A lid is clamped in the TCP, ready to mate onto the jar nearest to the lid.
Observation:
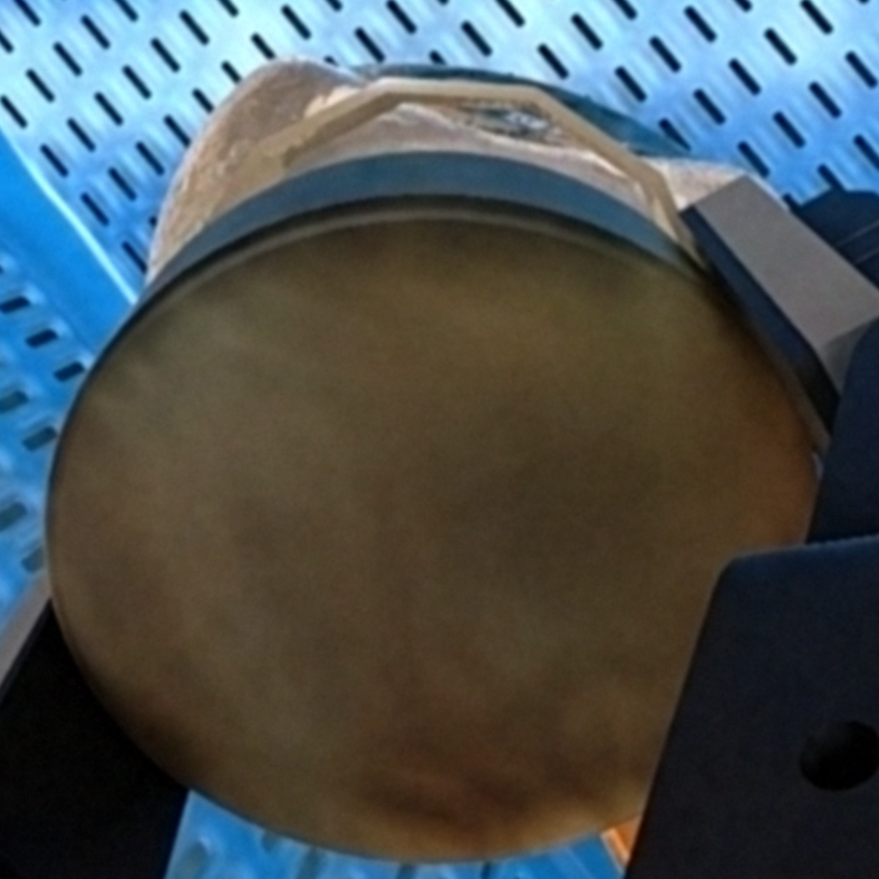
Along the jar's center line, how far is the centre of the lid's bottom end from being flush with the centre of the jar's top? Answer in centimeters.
Can't tell exactly when looking along the axis: about 0.40 to 1.70 cm. A side view would help.
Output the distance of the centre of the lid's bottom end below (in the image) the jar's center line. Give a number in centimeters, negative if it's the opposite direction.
1.03
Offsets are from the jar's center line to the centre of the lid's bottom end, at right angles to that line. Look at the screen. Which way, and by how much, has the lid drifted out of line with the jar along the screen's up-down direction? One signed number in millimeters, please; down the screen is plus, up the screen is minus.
+10.3 mm
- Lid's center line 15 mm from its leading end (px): (429, 564)
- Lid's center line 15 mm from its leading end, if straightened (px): (412, 521)
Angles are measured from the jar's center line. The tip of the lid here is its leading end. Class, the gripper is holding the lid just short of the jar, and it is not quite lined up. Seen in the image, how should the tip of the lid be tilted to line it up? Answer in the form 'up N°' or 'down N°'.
down 15°
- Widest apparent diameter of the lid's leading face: 672 px
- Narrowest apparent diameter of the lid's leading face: 591 px
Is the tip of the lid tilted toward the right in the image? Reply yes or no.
no
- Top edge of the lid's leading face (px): (431, 146)
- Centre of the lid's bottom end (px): (430, 477)
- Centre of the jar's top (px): (436, 360)
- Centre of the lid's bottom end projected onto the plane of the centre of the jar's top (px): (439, 456)
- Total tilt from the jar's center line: 16°
